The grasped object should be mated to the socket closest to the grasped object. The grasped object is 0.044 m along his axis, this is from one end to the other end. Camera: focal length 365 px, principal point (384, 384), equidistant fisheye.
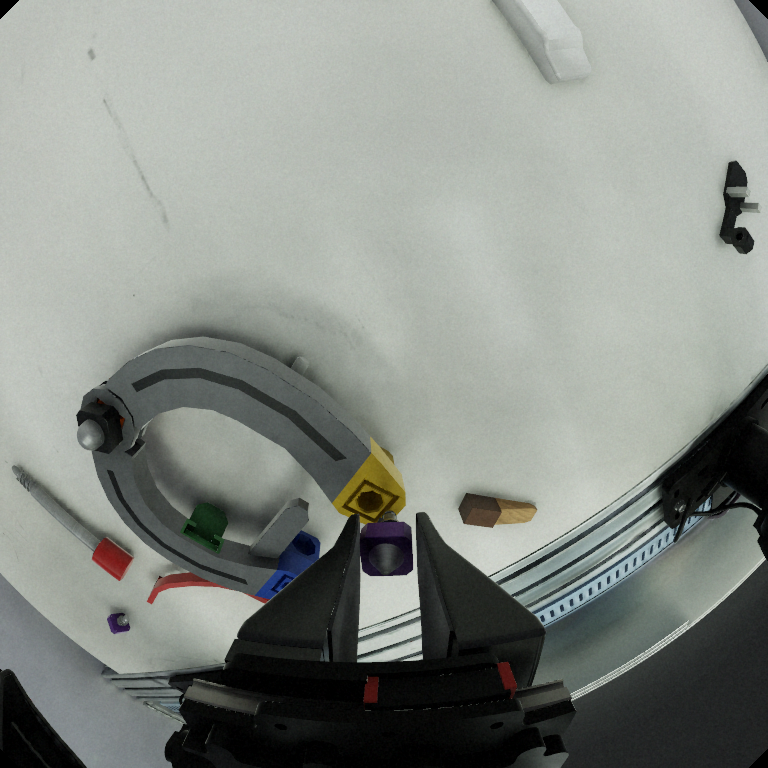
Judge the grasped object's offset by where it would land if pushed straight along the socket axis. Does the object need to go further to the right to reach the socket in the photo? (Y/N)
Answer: N

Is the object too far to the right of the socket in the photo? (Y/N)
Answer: Y

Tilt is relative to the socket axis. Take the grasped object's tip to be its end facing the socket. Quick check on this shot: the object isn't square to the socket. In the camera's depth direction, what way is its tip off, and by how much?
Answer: Away from the camera, 10°

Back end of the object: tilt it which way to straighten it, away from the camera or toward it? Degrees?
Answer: Away from the camera, 10°

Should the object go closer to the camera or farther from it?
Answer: Closer

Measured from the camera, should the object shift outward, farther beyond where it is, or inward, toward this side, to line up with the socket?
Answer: Inward

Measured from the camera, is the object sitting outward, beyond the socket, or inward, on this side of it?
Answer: Outward

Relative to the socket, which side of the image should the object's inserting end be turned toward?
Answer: Left

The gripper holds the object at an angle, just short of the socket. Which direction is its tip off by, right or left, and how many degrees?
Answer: Right, 6 degrees

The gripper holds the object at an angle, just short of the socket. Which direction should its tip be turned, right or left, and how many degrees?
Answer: Left, 6 degrees
